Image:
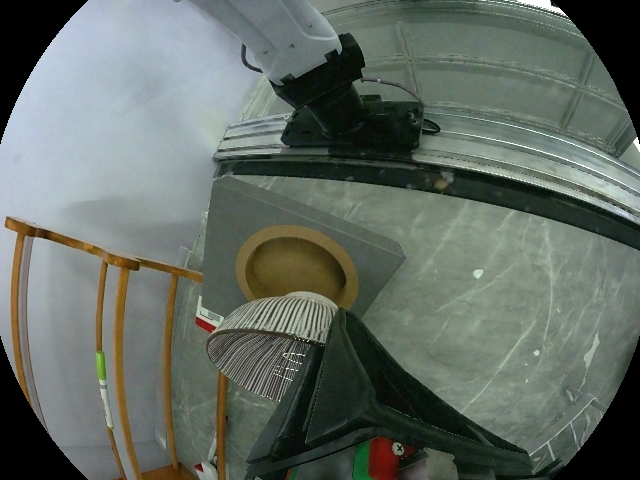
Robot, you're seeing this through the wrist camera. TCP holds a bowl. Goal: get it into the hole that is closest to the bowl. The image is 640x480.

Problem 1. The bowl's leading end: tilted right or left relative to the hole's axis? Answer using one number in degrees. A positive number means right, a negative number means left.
0.2
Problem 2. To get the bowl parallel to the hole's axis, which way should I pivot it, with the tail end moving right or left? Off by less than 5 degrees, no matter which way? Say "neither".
neither
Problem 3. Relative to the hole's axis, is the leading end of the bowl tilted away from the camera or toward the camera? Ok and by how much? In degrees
Toward, 6.4 degrees
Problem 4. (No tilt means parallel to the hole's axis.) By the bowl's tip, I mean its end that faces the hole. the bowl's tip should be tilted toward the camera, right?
no
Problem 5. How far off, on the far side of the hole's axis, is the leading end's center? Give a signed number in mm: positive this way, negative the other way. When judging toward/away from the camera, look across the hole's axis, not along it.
21
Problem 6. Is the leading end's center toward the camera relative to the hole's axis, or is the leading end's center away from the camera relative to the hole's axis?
Away
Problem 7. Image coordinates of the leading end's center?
(309, 313)
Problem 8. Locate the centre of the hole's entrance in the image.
(293, 284)
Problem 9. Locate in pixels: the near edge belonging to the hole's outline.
(305, 239)
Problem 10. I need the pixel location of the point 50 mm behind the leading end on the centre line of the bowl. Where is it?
(294, 370)
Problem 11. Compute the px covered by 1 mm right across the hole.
1.4
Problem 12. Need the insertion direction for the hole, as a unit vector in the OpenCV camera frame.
[0.13, -0.44, 0.89]
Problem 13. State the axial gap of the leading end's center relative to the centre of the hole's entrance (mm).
3 mm
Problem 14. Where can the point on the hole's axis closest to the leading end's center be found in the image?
(293, 286)
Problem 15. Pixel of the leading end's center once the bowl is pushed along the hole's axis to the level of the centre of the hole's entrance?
(309, 310)
